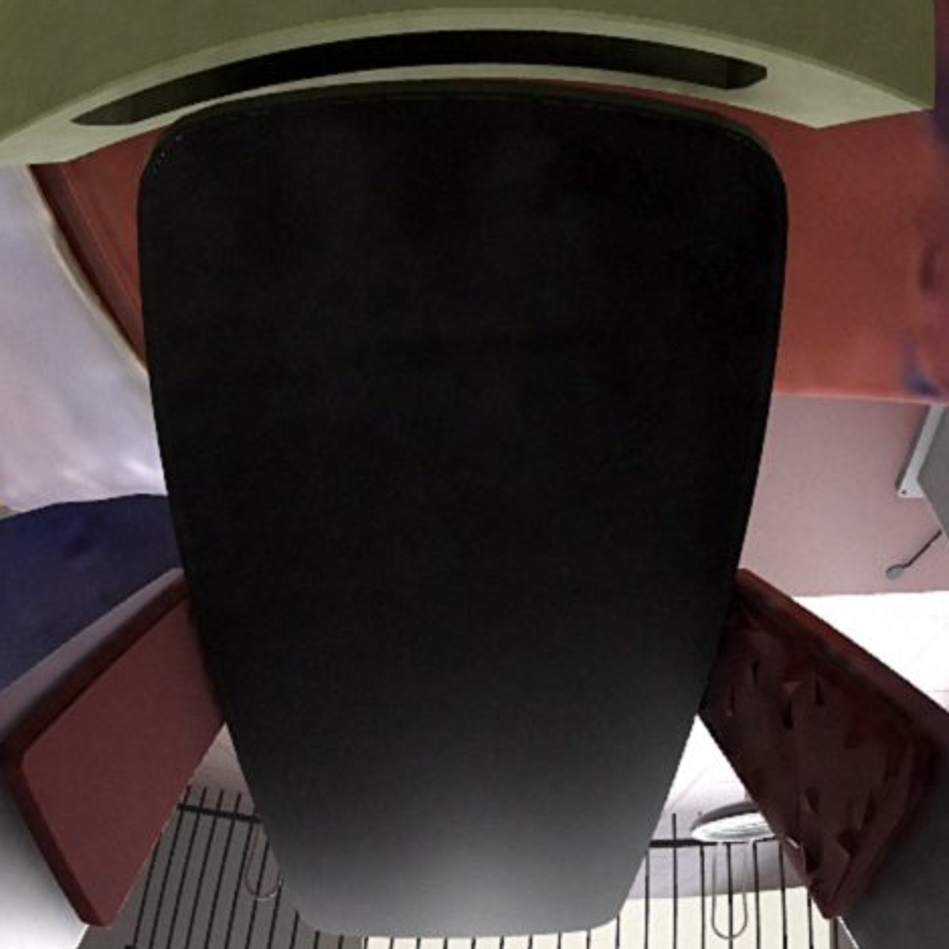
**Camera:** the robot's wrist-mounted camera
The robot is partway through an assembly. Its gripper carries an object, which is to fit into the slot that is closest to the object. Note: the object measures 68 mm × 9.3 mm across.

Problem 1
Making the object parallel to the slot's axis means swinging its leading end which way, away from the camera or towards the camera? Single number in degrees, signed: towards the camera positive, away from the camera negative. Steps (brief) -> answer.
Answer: If it were straight, the object would be seen about 76° from end-on
It's seen about 68° from end-on
Its back end leans 76 - 68 = 8° towards the camera, so its leading end points away from the camera
Answer: +8
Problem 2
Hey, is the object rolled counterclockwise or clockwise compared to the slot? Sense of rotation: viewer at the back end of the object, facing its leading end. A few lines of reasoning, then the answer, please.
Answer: Across its leading end, its midline runs from [180, 118] to [747, 126]
Matched to the slot, that would run from [196, 126] to [762, 118]
So it's rolled about 8° clockwise
Answer: Clockwise
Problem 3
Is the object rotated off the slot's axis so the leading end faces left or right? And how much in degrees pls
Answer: Right, 1°
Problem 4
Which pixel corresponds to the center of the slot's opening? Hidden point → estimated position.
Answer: [388, 53]
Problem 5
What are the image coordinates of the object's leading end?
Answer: [467, 85]
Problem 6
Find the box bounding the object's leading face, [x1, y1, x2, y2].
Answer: [165, 110, 762, 133]
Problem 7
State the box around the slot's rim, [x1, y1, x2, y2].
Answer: [58, 70, 781, 127]
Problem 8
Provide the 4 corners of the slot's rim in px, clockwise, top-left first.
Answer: [58, 124], [781, 70], [737, 93], [124, 127]
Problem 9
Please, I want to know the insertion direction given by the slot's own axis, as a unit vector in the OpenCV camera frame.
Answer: [0.01, -0.78, -0.62]
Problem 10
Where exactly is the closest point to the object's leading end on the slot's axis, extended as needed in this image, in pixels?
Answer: [388, 84]
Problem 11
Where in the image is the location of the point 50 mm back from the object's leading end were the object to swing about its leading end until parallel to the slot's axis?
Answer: [464, 510]
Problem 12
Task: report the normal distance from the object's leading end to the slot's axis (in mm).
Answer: 7.7 mm
